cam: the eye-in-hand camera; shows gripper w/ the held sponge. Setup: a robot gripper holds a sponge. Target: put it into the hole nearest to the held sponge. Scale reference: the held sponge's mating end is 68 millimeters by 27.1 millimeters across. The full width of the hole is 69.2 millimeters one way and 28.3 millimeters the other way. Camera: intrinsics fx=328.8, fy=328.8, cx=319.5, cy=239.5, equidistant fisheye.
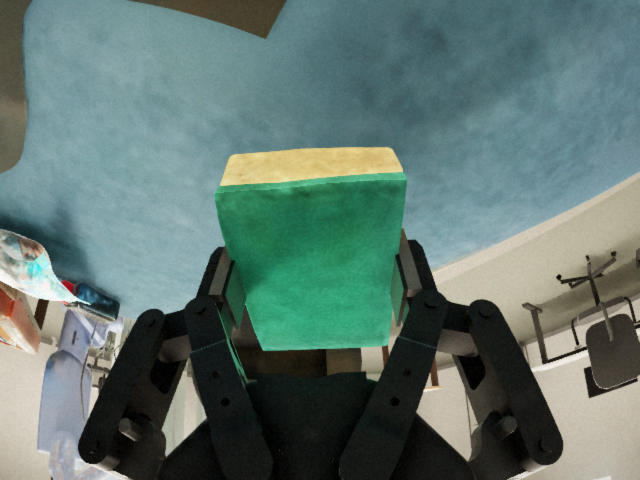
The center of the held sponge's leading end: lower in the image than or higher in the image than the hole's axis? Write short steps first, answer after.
Leading end at (323, 331), hole at (272, 358)
Gap along the axis ≈ 32.3 mm
Pushed straight in, it lands at (325, 344)
Its miss has a component of 14.7 px up in the image
Scale that way ≈ 1.5 px/mm
Offset = 14.7 / 1.5 = 9.8 mm
Answer: Higher

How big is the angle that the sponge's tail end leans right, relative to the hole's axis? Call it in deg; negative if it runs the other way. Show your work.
Leading end at (323, 331)
50 mm back along its center line: (317, 267)
If it were straight, that would be at (320, 298)
The difference has a component of 3.8 px left
At about 2.34 px/mm, that's 3.8 / 2.34 = 1.6 mm
Its tail end leans asin(1.6 / 50) = 2° that way, so its leading end points right
Answer: -2

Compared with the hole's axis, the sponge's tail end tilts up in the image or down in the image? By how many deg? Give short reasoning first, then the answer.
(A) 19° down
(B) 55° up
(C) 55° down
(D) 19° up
Leading end at (323, 331)
50 mm back along its center line: (317, 267)
If it were straight, that would be at (320, 298)
The difference has a component of 34.3 px up in the image
At about 2.14 px/mm, that's 34.3 / 2.14 = 16.0 mm
Its tail end leans asin(16.0 / 50) = 19° that way, so its leading end points down in the image
Answer: D

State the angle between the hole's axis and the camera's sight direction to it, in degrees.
15

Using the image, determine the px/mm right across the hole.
1.5

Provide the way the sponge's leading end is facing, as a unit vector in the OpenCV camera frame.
[0.07, 0.76, 0.64]

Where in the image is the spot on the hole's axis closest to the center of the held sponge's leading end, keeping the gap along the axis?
(262, 347)
